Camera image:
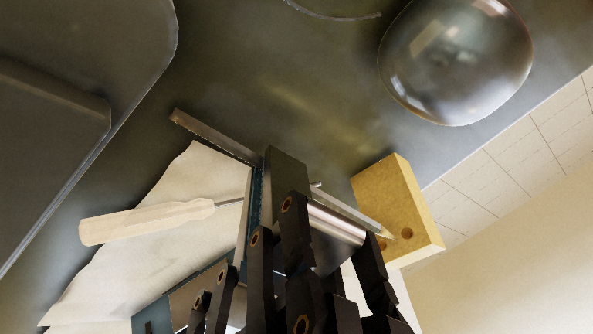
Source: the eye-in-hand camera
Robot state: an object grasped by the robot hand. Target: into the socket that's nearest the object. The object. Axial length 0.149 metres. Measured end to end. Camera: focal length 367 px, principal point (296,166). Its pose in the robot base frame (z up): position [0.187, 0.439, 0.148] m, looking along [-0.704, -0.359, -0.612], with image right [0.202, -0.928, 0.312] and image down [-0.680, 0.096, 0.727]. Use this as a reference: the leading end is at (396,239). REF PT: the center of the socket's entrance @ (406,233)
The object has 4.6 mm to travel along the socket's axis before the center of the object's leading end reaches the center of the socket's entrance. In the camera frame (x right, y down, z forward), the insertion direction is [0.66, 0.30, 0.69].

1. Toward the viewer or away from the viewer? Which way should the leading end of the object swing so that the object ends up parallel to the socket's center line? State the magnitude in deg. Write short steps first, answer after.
If it were straight, the object would be seen about 28° from end-on
It's seen about 52° from end-on
Its rear end leans 52 - 28 = 24° away from the viewer, so its leading end points toward the viewer
=> 24° away
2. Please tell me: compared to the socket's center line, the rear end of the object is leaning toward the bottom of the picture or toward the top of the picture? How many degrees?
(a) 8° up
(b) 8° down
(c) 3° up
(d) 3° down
a
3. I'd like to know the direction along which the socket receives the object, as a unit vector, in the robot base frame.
[-0.56, -0.83, 0.00]
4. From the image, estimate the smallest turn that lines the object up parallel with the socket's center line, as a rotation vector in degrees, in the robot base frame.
[19, -13, -8]
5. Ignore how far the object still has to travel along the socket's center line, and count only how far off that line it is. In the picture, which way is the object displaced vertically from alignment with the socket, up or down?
Down
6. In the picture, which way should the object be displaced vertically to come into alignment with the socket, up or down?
Up
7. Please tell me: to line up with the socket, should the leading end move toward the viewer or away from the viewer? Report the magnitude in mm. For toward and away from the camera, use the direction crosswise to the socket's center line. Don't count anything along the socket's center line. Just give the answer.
2.5 mm toward
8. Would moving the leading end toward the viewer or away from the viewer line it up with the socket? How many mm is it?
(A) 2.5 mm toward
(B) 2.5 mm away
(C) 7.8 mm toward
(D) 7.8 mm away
A
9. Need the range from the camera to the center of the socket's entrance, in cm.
24.2 cm
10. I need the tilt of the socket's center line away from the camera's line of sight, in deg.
27
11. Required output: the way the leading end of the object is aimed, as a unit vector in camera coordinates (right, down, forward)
[0.82, 0.47, 0.33]
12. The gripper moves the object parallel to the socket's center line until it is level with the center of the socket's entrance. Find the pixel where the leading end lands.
(400,241)
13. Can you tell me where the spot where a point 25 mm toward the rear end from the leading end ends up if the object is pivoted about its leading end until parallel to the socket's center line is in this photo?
(376,232)
